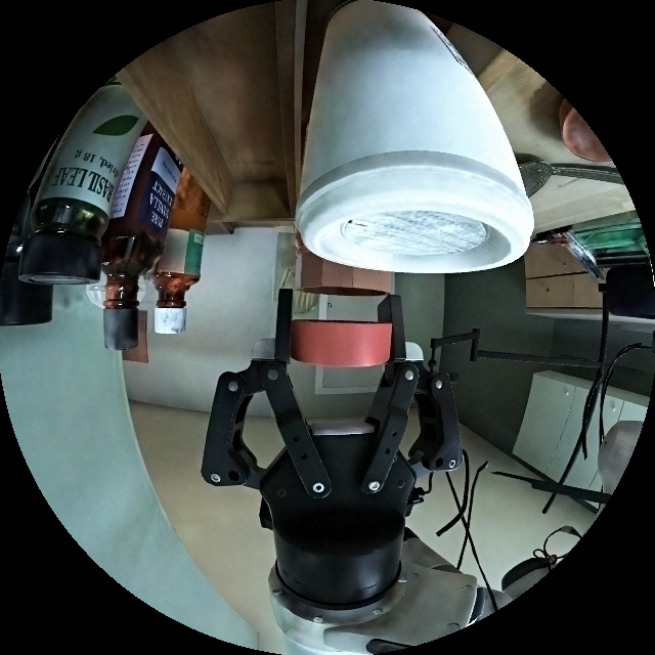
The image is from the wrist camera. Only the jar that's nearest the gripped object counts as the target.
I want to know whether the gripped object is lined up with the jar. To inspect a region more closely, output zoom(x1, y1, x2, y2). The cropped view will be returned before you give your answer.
zoom(250, 220, 420, 390)
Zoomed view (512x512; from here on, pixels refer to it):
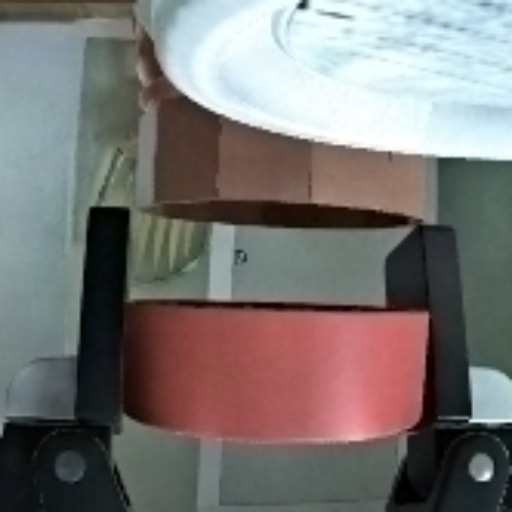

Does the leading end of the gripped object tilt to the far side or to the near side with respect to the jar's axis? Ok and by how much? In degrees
far side, 1°

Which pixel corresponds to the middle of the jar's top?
(279, 216)

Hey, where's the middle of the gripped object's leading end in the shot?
(272, 304)

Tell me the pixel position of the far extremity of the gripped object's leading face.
(273, 302)

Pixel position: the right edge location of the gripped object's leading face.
(426, 309)

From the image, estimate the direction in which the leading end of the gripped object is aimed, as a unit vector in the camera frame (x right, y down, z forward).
[0.03, -1.00, -0.05]

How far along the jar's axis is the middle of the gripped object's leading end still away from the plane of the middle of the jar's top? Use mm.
15.5 mm

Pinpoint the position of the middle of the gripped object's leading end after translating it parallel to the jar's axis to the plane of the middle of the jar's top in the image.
(276, 219)
